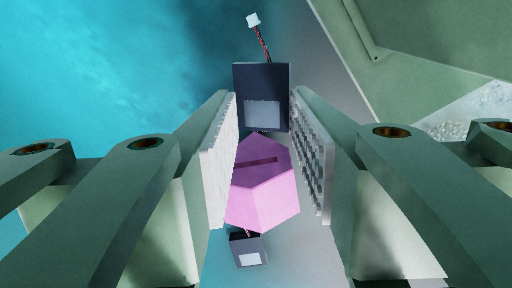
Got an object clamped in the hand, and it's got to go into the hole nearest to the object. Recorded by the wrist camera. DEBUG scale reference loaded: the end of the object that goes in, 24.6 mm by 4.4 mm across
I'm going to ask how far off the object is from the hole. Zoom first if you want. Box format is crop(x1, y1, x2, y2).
crop(140, 0, 370, 230)
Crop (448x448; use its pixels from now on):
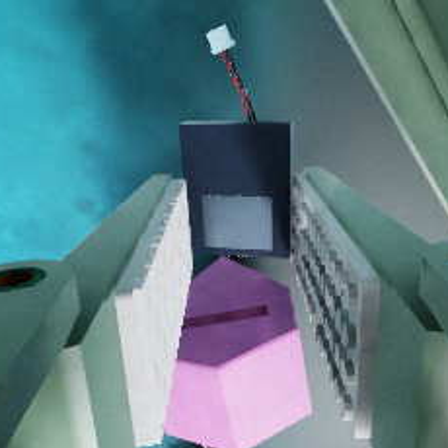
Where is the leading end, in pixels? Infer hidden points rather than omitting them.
(240, 252)
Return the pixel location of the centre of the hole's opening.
(219, 318)
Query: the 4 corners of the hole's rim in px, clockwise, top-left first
(172, 320), (267, 304), (268, 315), (170, 331)
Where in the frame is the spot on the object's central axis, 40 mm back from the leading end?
(233, 74)
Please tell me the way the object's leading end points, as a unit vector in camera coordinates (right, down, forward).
[0.05, 0.90, 0.43]
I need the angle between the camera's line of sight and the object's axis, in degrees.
67.8°
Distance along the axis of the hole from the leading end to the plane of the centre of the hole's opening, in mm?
18.0 mm
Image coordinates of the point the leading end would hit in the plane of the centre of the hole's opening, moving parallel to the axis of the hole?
(253, 316)
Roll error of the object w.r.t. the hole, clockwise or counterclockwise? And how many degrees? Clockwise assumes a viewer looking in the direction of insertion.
clockwise, 13.8°
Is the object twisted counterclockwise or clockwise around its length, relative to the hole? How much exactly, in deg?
clockwise, 13.8°
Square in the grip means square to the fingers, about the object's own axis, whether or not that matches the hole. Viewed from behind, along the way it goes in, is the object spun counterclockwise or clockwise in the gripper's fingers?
clockwise
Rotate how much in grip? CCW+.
+14.7°
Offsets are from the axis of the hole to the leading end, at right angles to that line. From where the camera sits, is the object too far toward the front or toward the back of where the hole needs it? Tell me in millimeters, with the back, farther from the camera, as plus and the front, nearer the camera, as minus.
-3.0 mm
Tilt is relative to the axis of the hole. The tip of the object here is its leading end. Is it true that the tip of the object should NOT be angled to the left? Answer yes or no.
yes
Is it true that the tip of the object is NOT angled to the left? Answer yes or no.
no
